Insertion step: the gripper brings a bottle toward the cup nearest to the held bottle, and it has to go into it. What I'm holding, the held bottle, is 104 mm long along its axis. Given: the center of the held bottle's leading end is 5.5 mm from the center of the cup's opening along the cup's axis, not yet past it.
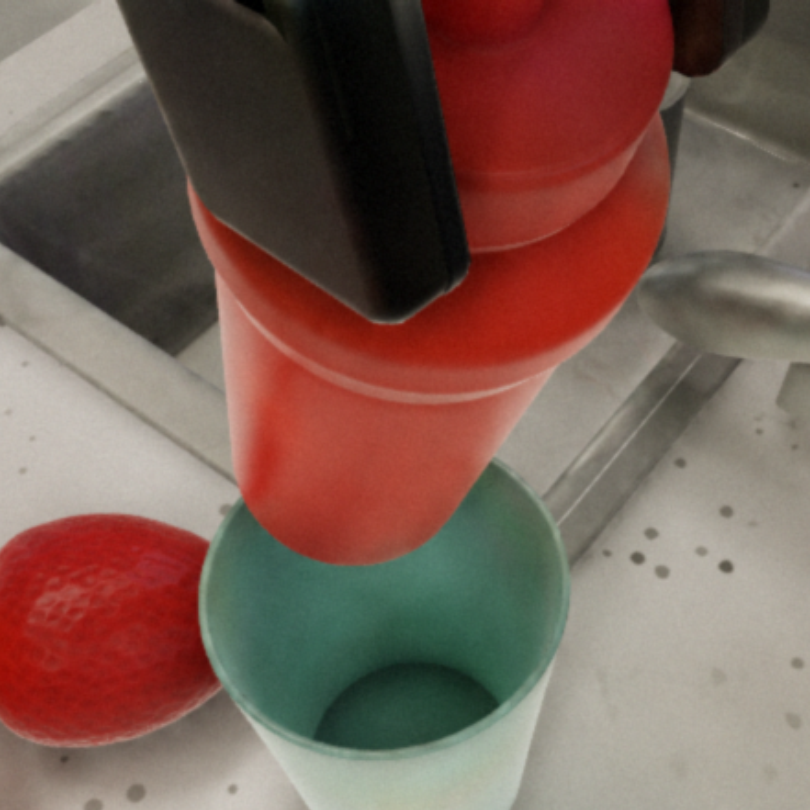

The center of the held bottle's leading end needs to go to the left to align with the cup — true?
No
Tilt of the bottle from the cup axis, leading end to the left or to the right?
Left
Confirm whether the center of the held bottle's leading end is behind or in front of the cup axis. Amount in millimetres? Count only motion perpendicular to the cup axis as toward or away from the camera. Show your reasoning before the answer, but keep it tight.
Leading end at x=351, y=455, cup at x=385, y=579
Gap along the axis ≈ 5.5 mm
Pushed straight in, it lands at x=355, y=477
Its miss has a component of 104.9 px away from the viewer
Scale that way ≈ 6.39 px/mm
Offset = 104.9 / 6.39 = 16.4 mm
=> Behind, 16.4 mm
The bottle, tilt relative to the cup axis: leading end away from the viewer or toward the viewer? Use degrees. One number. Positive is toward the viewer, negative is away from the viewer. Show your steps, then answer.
Leading end at x=351, y=455
50 mm back along its center line: x=398, y=283
If it were straight, that would be at x=303, y=170
The difference has a component of 105.6 px toward the viewer
At about 7.33 px/mm, that's 105.6 / 7.33 = 14.4 mm
Its top leans asin(14.4 / 50) = 17° that way, so its leading end points away from the viewer
=> -17
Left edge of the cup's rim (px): x=206, y=610
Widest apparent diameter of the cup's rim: 356 px
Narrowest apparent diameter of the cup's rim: 309 px
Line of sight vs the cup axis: 29°
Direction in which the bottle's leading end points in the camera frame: [-0.21, 0.34, 0.92]
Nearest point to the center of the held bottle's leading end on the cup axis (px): x=382, y=558
